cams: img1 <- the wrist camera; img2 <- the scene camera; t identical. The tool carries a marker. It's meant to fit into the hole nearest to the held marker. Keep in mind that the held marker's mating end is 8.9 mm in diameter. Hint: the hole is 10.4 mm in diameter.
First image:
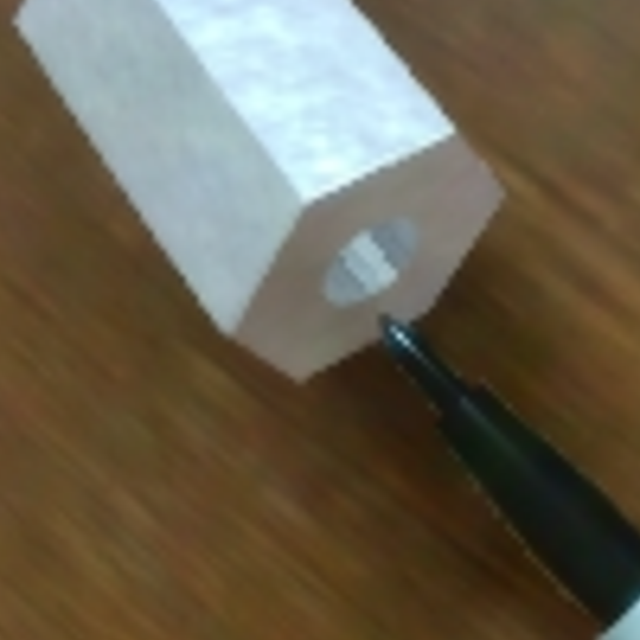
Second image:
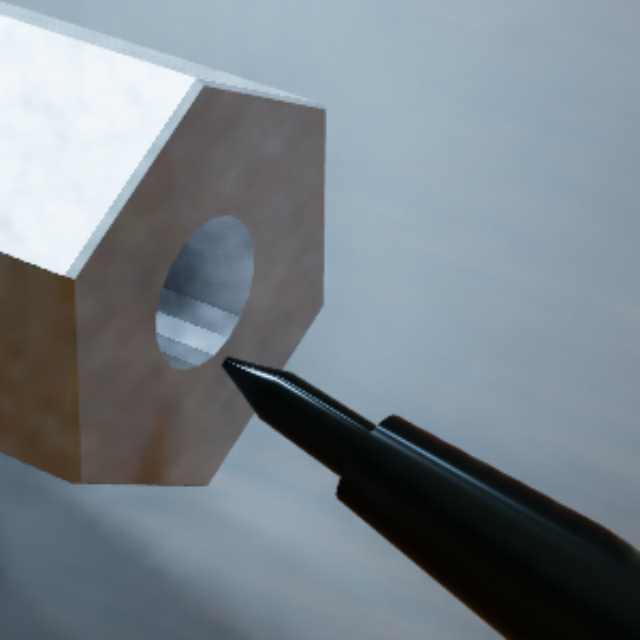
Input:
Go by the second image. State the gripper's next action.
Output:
Swing the marker's rear end 12.5 degrees up in the image and 12.2 degrees closer to the camera, pivoting on its leading end. Shift the marker 3.7 mm up in the image. Then guide it straight in.
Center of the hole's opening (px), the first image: (371, 262)
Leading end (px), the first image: (381, 316)
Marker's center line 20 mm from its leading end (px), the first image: (526, 478)
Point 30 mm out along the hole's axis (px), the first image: (566, 505)
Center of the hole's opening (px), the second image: (205, 293)
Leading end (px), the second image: (225, 361)
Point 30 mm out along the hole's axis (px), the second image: (624, 449)
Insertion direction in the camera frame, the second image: [-0.70, -0.31, 0.65]
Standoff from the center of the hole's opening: 3.5 mm
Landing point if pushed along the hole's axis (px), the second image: (181, 344)
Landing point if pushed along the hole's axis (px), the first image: (360, 290)
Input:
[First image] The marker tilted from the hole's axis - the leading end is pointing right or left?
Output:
Left
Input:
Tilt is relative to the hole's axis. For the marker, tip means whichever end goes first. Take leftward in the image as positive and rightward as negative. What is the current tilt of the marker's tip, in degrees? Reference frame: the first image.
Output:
3.3°
